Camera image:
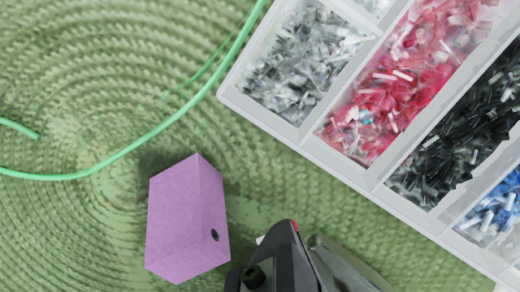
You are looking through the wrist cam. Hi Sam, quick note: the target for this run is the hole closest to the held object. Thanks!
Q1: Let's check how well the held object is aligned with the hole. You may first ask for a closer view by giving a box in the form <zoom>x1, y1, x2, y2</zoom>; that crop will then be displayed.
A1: <zoom>160, 132, 320, 292</zoom>
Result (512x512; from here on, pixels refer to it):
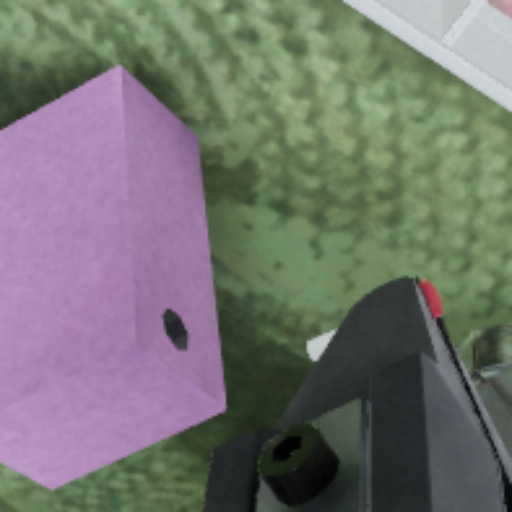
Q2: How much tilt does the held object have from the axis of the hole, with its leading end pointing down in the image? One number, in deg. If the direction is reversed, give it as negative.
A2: 0
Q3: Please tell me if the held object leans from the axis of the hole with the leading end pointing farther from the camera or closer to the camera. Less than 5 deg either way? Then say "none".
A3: none
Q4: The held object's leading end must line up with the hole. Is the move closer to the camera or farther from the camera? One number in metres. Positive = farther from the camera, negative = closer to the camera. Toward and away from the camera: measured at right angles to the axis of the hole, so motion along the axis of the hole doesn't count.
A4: 0.010
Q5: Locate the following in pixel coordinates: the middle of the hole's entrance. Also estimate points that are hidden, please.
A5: (175, 329)
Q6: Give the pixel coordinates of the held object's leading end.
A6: (310, 352)
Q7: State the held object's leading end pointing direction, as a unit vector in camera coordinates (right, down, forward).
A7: [-0.85, 0.45, 0.27]
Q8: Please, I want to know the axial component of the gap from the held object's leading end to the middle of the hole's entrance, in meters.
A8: 0.019 m
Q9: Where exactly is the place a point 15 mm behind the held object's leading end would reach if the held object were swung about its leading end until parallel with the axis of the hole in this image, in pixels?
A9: (430, 297)
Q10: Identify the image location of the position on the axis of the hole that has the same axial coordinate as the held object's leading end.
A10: (307, 266)
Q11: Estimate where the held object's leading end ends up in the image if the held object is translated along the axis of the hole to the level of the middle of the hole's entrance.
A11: (169, 417)
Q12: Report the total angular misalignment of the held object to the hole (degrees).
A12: 1 deg
